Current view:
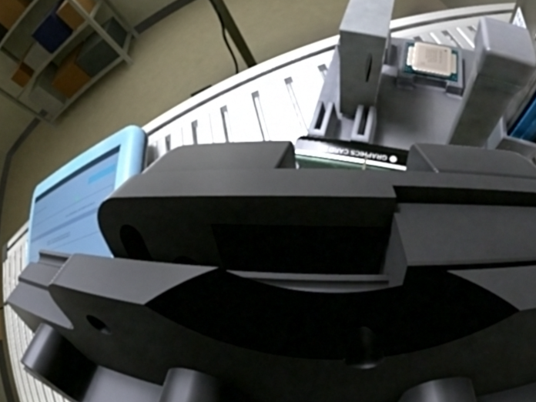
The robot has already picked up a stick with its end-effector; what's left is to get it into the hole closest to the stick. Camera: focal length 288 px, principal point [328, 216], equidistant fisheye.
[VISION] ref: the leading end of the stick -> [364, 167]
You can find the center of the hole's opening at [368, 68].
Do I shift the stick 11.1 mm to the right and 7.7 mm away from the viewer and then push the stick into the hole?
Not yet. That move goes the wrong way. Move the stick 11.1 mm to the left and 7.7 mm away from the viewer. Then guide it straight in.
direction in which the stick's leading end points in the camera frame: [0.23, -0.95, 0.22]
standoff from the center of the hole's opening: 81.9 mm
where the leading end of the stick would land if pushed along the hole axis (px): [384, 64]
